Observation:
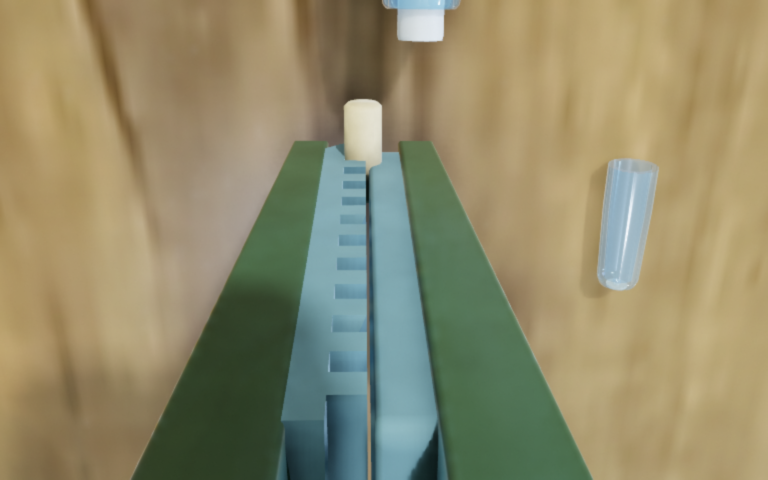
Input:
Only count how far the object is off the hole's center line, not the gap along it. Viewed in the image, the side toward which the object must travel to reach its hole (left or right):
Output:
Right
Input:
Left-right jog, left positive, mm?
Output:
-5.3 mm
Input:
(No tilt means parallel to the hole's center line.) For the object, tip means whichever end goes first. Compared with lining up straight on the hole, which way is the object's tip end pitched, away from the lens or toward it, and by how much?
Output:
Toward the lens, 6.1°
